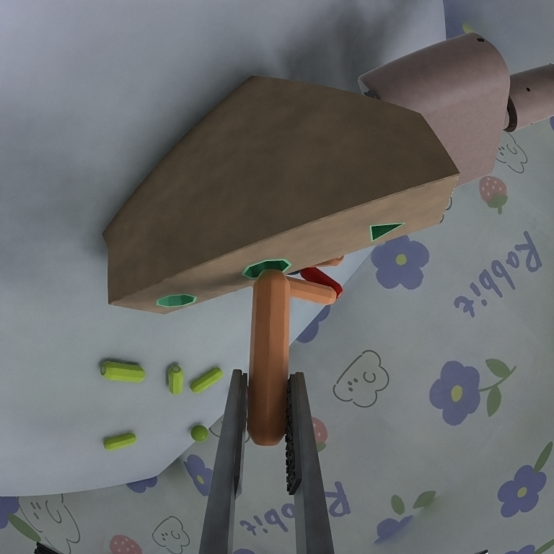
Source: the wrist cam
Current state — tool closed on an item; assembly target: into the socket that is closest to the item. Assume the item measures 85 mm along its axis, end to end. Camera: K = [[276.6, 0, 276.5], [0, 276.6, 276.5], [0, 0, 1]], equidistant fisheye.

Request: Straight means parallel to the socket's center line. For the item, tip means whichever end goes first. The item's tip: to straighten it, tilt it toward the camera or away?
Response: Toward, by 3°.
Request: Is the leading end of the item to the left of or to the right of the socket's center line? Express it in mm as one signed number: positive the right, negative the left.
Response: 2.4
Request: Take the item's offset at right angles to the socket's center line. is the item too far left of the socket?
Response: no
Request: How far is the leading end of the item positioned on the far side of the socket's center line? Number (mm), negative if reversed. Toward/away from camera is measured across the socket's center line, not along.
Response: 2.1
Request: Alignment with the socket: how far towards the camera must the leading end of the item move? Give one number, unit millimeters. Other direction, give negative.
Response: 2.1
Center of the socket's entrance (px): (266, 269)
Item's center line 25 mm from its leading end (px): (270, 320)
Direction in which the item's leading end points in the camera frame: [0.03, -0.94, 0.35]
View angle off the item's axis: 69°
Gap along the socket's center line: 1.6 mm
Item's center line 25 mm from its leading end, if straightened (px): (282, 320)
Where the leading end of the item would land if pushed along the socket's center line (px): (271, 269)
